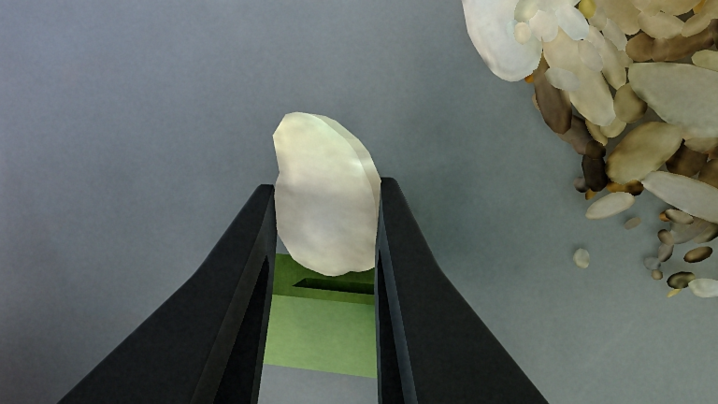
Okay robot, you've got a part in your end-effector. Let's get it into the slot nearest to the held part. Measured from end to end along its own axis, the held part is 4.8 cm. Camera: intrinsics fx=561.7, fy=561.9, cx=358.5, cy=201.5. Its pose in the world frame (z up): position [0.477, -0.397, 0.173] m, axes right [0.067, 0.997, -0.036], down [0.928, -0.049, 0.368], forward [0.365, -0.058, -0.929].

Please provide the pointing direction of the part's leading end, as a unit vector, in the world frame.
[0.93, 0.00, -0.38]
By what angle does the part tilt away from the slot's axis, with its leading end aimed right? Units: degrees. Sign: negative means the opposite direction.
-0.1
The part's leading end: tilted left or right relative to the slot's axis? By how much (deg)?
left, 0.1 deg
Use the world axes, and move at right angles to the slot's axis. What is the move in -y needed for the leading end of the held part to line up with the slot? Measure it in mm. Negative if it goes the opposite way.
-2.0
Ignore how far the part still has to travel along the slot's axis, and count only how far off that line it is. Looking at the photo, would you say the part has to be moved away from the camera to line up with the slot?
No
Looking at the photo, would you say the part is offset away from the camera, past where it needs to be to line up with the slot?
Yes
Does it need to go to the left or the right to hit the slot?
right
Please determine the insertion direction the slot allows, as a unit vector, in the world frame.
[0.93, 0.00, -0.36]
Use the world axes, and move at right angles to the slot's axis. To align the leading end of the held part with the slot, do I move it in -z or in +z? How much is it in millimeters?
+z, 2.5 mm
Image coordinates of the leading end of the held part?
x=337, y=274
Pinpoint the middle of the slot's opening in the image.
x=345, y=286
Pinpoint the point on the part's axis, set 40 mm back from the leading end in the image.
x=317, y=145
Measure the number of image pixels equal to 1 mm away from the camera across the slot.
3.2
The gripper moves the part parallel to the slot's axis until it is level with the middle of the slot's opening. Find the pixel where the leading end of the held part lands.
x=337, y=278
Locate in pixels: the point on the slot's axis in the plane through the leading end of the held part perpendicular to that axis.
x=345, y=282
